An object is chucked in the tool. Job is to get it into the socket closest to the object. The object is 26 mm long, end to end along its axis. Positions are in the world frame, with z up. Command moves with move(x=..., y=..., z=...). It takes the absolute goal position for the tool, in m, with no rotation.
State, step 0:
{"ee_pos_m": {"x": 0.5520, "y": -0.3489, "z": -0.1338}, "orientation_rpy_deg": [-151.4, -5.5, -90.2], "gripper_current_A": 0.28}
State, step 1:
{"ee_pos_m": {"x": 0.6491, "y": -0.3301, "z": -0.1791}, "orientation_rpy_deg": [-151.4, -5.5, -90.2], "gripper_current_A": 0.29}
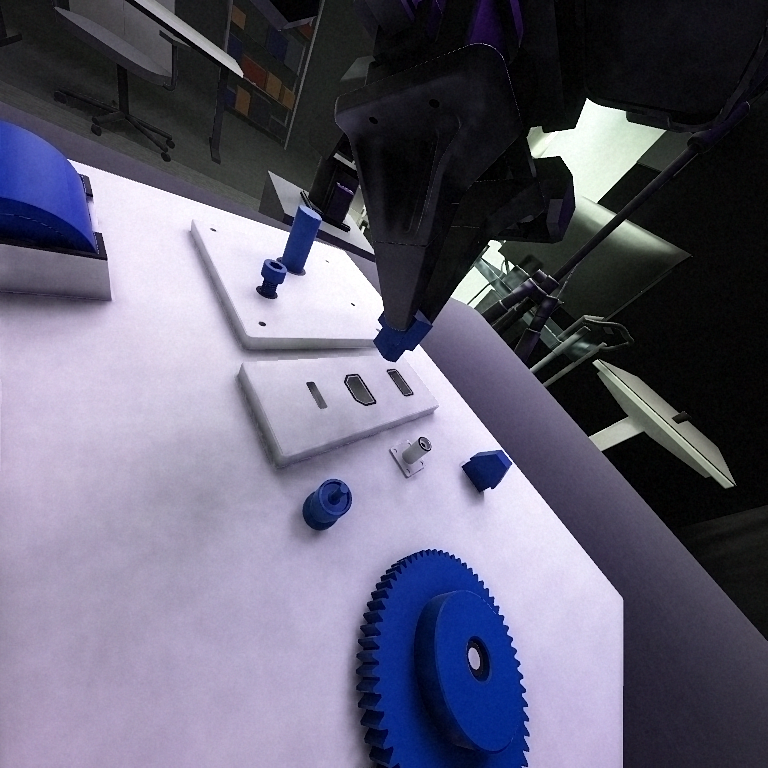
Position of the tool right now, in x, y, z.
{"x": 0.6491, "y": -0.3301, "z": -0.1791}
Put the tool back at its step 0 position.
move(x=0.5520, y=-0.3489, z=-0.1338)
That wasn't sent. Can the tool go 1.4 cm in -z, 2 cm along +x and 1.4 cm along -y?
move(x=0.6691, y=-0.3441, z=-0.1931)
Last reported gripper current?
0.29 A
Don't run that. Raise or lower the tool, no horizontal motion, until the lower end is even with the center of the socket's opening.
move(x=0.6491, y=-0.3301, z=-0.2061)
